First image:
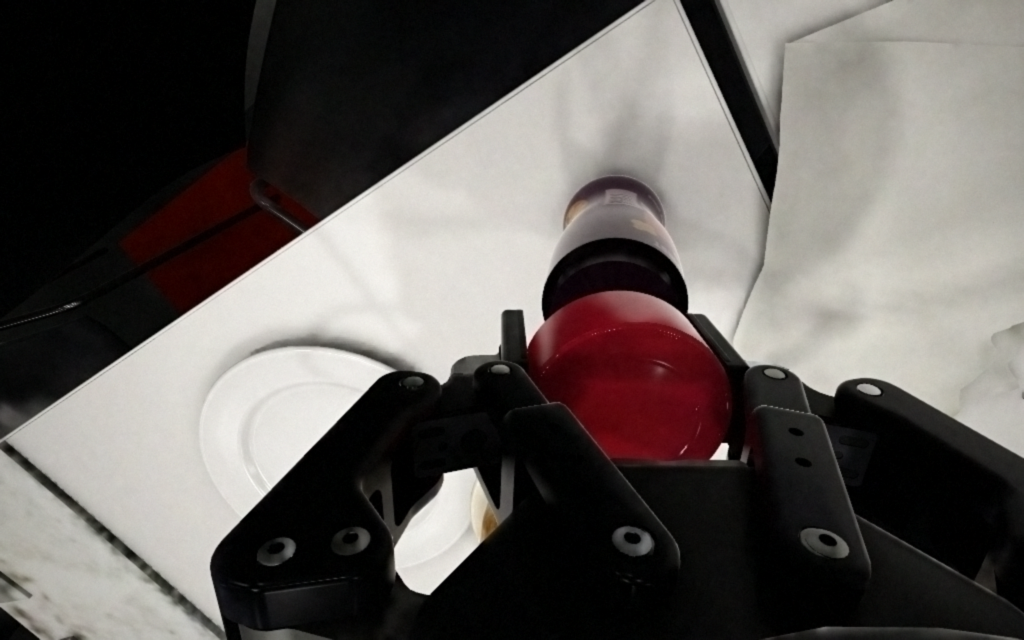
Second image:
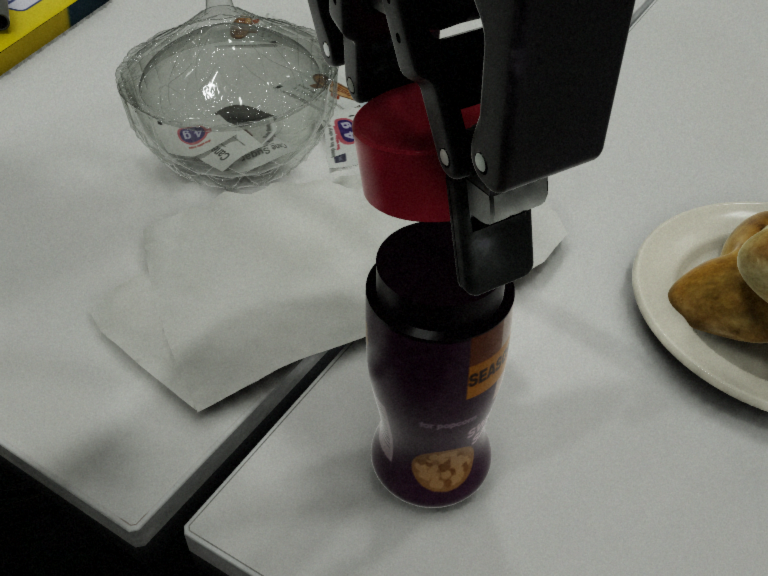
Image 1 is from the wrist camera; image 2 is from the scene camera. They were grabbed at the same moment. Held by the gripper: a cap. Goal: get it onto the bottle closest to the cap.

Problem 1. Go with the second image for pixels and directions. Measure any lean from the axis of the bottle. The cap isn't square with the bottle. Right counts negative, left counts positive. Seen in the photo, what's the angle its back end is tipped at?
8°
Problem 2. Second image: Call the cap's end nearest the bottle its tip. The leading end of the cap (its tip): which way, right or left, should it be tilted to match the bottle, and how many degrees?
Left, 8°
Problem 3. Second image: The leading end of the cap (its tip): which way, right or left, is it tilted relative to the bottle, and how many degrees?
Right, 8°
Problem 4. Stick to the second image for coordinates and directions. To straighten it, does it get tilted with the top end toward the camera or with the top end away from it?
Top toward
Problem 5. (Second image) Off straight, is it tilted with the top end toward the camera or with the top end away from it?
Top away
